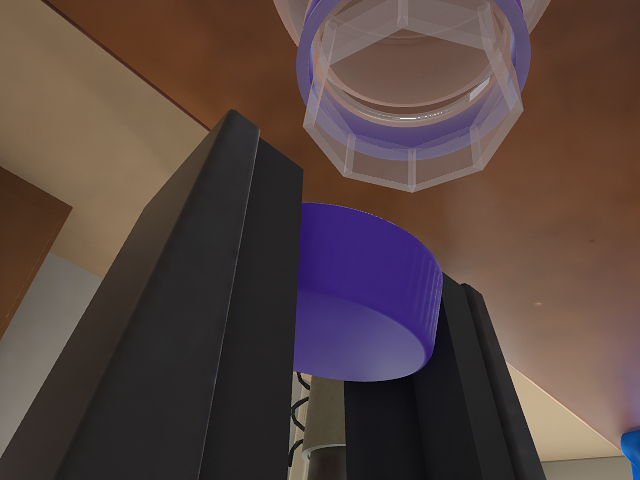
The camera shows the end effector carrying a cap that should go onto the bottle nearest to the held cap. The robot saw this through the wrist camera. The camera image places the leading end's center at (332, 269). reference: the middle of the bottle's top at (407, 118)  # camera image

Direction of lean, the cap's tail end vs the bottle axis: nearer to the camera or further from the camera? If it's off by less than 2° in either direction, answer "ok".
further

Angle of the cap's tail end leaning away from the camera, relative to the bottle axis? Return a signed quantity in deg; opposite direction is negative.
2.9

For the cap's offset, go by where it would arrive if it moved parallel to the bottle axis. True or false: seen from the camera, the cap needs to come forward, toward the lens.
True

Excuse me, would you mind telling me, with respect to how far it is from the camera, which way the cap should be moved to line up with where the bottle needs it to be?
Nearer the camera

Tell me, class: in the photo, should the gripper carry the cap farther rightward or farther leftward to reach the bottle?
It should carry it farther rightward.

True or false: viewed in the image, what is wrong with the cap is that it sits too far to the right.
False

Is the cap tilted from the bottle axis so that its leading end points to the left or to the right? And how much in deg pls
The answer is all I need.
right, 5.1°

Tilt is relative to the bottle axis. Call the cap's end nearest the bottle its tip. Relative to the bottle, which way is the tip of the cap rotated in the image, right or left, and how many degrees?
Right, 5.1 degrees

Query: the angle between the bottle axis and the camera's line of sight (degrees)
39.2°

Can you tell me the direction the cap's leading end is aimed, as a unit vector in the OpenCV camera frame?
[0.20, -0.82, 0.54]

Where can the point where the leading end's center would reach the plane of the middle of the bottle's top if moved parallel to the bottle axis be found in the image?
(338, 221)

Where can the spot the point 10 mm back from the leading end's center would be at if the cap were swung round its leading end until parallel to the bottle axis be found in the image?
(325, 329)

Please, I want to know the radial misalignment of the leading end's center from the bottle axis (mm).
23 mm
